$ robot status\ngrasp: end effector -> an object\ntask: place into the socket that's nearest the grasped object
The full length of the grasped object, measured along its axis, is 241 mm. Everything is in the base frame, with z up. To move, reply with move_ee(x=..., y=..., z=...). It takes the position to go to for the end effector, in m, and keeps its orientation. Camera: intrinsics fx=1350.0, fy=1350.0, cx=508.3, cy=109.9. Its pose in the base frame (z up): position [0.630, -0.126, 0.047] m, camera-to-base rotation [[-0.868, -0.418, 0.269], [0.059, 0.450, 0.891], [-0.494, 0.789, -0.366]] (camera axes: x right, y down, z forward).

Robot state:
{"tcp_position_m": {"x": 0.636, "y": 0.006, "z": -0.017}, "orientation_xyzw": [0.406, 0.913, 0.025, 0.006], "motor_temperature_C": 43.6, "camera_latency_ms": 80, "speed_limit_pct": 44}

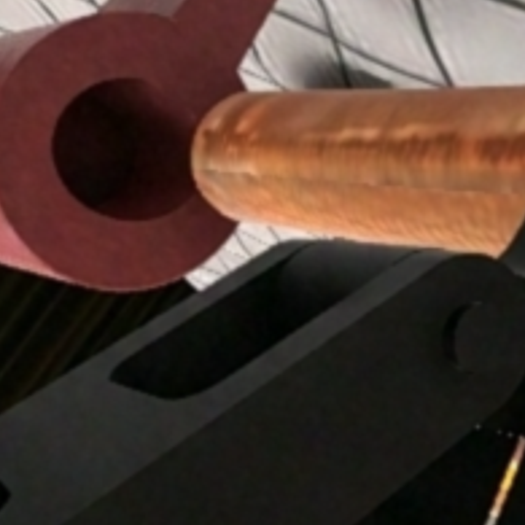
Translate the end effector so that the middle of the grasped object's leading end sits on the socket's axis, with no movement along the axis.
move_ee(x=0.647, y=-0.005, z=-0.006)
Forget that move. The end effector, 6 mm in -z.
move_ee(x=0.636, y=0.006, z=-0.023)
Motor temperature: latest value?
43.6 C
